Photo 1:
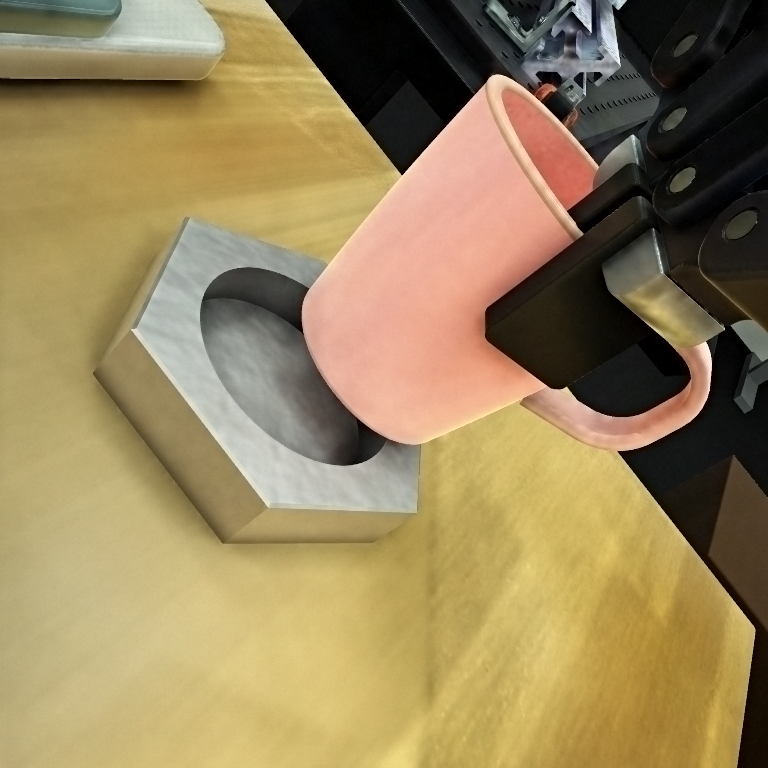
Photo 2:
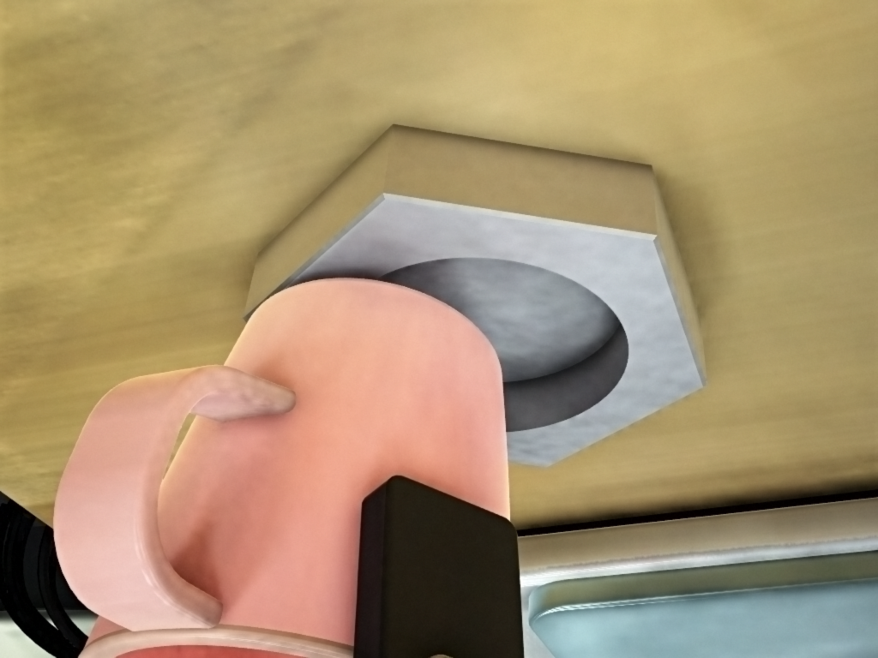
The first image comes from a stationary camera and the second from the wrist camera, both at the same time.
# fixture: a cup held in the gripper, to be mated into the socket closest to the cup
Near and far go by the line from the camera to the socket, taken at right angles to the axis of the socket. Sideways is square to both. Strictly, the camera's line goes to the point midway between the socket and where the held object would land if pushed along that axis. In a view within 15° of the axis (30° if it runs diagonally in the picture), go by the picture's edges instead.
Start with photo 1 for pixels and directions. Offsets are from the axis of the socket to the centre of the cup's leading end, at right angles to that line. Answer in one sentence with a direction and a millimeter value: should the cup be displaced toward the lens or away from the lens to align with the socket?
It should be displaced 16 mm toward the lens.

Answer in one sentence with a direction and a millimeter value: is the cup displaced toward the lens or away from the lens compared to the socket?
It is displaced 16 mm away from the lens.

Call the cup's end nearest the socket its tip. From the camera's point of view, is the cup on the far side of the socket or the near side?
The far side

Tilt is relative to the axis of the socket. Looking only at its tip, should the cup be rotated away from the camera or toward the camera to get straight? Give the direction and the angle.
Away from the camera, 3°

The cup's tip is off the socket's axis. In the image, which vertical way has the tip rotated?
Up

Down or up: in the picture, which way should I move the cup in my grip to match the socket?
up

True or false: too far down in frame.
True

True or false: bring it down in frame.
False
